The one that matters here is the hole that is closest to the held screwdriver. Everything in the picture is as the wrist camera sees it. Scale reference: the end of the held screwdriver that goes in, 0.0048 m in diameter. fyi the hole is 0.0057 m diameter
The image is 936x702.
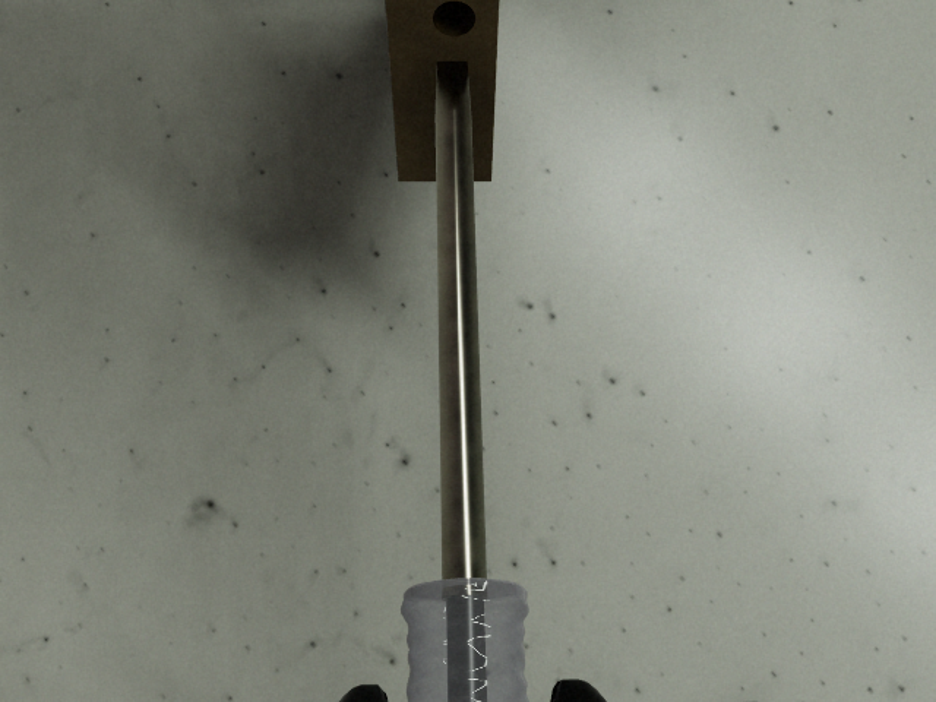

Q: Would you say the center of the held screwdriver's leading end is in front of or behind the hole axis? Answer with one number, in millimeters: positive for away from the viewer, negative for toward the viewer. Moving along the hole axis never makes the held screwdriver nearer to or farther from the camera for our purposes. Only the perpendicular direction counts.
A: 5.3
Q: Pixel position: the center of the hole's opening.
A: [454, 18]
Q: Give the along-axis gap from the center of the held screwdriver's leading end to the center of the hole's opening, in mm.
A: 2.3 mm
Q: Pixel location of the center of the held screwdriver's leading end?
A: [452, 62]
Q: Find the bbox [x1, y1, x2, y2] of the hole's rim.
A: [432, 1, 475, 36]
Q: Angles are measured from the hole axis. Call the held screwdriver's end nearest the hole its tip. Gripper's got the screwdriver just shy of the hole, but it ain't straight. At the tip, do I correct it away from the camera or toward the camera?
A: Away
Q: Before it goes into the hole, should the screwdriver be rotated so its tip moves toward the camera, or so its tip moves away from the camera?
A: It should be rotated so its tip moves away from the camera.
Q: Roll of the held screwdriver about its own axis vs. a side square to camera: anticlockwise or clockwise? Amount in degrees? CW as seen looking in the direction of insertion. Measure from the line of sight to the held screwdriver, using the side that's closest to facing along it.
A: clockwise, 1°
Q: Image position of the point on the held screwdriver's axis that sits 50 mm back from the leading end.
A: [460, 404]
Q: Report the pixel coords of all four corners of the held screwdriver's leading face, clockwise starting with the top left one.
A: [436, 59], [467, 59], [467, 65], [436, 66]
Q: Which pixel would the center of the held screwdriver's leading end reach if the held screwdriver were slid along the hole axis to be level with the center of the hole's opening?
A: [452, 51]
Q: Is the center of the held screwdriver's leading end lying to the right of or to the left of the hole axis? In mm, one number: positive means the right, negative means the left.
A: -0.3
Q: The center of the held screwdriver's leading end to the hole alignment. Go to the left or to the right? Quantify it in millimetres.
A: right, 0.3 mm
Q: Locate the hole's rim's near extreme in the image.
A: [454, 0]
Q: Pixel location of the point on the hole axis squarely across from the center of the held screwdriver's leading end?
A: [454, 30]
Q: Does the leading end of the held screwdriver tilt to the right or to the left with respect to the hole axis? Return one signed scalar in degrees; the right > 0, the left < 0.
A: -1
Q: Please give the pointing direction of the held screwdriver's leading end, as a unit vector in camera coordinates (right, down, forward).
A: [-0.03, -0.91, 0.42]
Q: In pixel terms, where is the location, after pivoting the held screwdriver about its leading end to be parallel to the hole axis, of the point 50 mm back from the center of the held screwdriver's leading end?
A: [451, 377]
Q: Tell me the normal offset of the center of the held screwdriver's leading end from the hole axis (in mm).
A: 5.3 mm
